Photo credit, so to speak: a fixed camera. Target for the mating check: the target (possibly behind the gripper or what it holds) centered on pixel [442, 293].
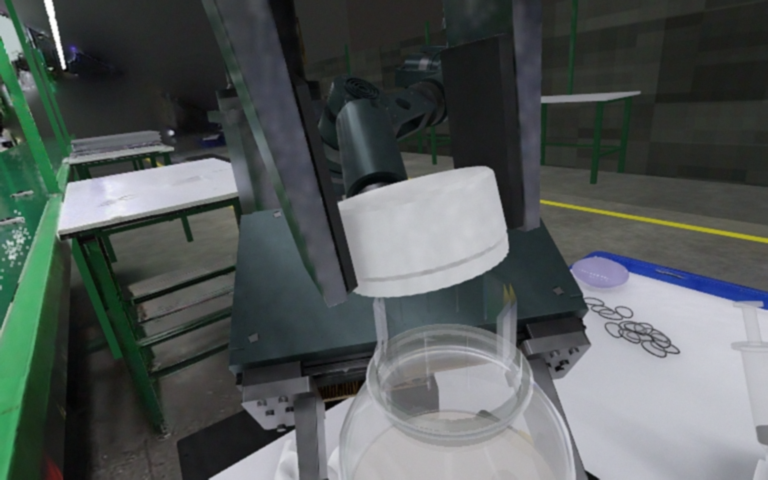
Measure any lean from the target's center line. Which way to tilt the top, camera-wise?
Toward the camera.

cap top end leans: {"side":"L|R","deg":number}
{"side":"L","deg":10}

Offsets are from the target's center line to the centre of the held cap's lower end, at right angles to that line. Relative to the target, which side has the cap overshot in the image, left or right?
Left

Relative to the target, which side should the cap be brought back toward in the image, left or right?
Right

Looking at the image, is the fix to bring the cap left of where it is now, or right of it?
The fix is to bring it right.

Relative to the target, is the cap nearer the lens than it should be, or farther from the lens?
Farther

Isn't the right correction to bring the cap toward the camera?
Yes

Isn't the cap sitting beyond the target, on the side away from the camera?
Yes
